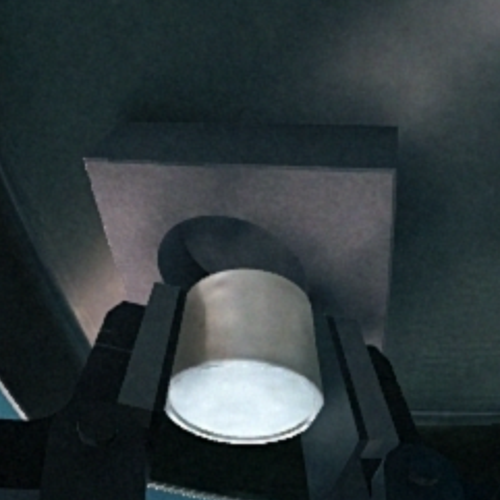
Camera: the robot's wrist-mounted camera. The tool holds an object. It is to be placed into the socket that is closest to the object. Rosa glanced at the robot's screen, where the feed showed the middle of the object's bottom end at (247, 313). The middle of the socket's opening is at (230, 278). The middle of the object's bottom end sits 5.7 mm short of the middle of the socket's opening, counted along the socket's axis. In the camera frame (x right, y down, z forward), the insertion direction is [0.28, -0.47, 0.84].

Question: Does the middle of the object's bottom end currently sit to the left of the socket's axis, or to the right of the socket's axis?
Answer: Right
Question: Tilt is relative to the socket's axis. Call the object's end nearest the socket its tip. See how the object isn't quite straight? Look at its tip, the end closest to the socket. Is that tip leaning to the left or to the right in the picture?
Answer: Left
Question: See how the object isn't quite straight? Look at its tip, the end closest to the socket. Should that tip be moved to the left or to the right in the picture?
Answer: Right
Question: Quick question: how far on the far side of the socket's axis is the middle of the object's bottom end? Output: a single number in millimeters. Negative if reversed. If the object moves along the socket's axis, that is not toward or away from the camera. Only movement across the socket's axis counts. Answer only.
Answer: 2
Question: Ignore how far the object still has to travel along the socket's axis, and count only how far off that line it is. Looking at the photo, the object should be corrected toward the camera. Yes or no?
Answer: Yes
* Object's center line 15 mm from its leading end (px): (243, 369)
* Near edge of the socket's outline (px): (250, 222)
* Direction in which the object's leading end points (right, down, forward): [0.06, -0.49, 0.87]
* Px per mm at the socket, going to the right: 4.6
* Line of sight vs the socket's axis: 47°
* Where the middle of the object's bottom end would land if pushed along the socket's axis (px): (253, 295)
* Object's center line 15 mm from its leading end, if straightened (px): (226, 367)
